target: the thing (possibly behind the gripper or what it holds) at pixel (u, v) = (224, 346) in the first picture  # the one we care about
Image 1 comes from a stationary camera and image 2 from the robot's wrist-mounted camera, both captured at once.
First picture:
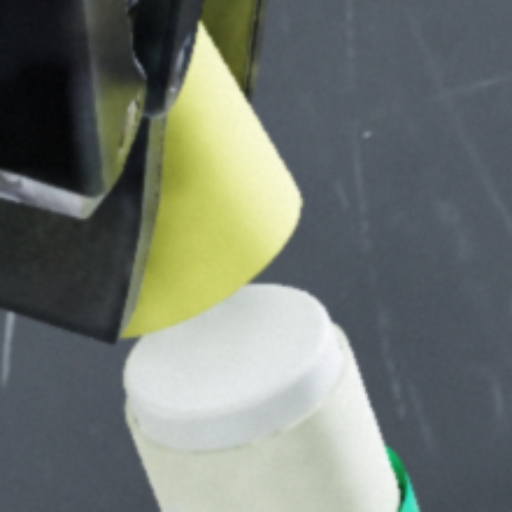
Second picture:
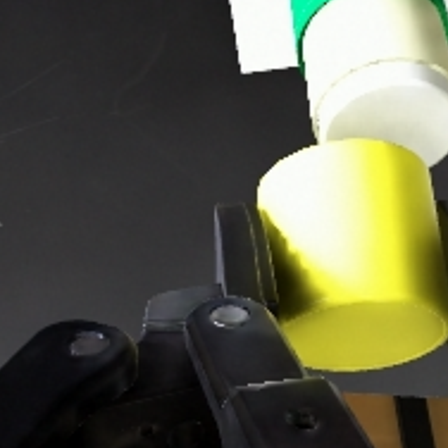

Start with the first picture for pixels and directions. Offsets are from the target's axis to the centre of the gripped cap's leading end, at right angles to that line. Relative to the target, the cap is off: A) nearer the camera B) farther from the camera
B
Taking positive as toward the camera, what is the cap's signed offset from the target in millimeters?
-10.6 mm
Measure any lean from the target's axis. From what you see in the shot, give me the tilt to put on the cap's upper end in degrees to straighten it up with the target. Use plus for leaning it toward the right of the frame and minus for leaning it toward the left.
9°
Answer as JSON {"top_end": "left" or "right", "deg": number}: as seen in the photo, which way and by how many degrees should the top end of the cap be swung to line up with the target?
{"top_end": "right", "deg": 9}
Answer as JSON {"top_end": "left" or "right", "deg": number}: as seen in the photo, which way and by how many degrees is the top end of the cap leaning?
{"top_end": "left", "deg": 9}
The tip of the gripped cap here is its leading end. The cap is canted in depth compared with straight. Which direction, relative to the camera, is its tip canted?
Toward the camera
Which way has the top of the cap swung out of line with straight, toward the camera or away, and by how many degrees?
Away from the camera, 4°
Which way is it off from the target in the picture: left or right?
Left
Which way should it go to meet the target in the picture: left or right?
Right
